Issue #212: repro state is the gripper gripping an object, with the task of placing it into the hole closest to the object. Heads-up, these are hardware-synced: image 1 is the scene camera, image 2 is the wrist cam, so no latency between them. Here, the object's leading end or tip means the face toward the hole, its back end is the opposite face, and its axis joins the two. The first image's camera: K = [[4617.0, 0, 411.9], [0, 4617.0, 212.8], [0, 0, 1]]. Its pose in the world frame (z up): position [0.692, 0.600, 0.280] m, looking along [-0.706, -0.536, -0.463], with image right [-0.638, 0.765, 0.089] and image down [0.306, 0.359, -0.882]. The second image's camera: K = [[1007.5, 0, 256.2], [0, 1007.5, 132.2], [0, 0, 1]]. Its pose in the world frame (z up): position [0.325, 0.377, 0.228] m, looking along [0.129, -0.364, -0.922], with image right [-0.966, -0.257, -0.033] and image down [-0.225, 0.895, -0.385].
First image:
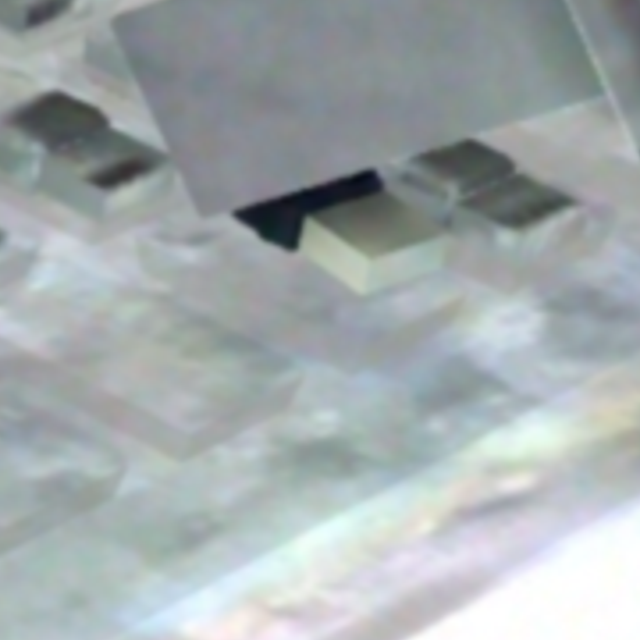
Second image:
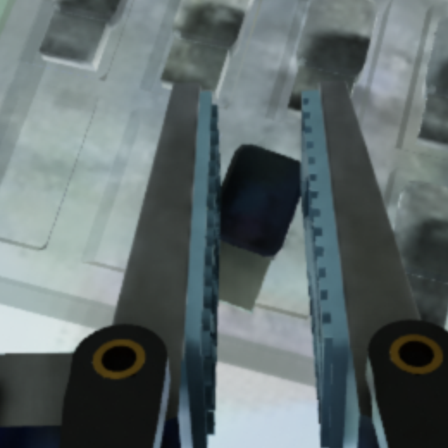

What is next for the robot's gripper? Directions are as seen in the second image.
Tilt the object's back end 6 degrees away from the viewer, pivoting on its leading end. Turn it 5 degrees anticlockwise, as seen from its back end. Shift the object 7.2 mm to the right and 3.2 mm away from the viewer. Then guide it straight in.

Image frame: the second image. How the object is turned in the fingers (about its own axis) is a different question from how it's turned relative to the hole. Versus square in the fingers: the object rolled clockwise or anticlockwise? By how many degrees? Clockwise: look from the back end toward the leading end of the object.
Clockwise, 21 degrees
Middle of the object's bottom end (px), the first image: [307, 228]
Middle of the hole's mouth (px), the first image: [299, 259]
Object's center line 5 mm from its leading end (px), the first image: [316, 188]
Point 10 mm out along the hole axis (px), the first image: [306, 179]
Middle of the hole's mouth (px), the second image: [285, 224]
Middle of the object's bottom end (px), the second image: [249, 230]
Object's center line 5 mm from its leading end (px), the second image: [248, 225]
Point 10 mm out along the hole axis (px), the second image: [285, 208]
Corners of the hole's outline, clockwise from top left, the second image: [260, 134], [353, 156], [313, 321], [214, 295]
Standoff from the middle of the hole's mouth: 8.1 mm
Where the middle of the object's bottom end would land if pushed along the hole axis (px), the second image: [250, 243]
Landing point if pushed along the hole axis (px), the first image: [301, 293]

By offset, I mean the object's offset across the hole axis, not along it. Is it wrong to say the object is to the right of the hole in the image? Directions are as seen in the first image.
No

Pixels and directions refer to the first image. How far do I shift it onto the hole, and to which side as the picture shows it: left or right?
0.6 mm to the left

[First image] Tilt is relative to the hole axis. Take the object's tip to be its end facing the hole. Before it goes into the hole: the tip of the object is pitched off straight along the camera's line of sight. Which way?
Away from the lens

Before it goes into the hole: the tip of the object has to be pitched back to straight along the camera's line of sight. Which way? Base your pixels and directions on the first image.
Toward the lens
